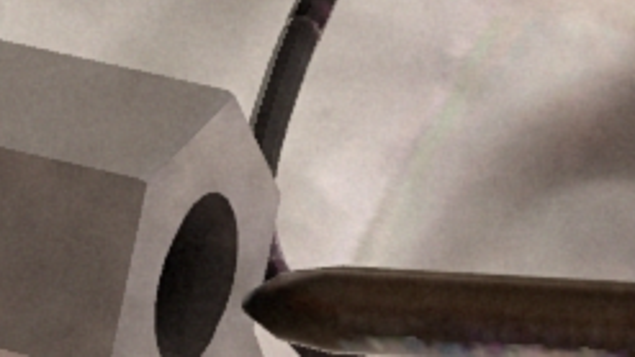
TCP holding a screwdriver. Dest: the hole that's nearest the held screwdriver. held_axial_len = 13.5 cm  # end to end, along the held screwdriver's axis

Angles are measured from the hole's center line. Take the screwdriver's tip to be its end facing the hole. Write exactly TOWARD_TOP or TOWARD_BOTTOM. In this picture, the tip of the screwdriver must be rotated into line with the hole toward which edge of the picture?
TOWARD_TOP

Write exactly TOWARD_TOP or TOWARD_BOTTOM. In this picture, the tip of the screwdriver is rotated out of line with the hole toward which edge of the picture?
TOWARD_BOTTOM

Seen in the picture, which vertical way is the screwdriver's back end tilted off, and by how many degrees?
Up, 8°

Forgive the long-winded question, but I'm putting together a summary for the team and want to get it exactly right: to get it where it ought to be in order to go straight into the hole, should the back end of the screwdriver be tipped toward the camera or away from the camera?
Away

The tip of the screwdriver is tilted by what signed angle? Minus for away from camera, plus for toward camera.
-5°

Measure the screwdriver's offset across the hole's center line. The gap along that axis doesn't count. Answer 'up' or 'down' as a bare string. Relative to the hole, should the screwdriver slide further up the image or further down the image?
up

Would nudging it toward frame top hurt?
No

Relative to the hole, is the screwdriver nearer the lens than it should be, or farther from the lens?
Farther

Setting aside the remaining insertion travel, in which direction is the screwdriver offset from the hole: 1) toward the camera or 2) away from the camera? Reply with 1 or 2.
2
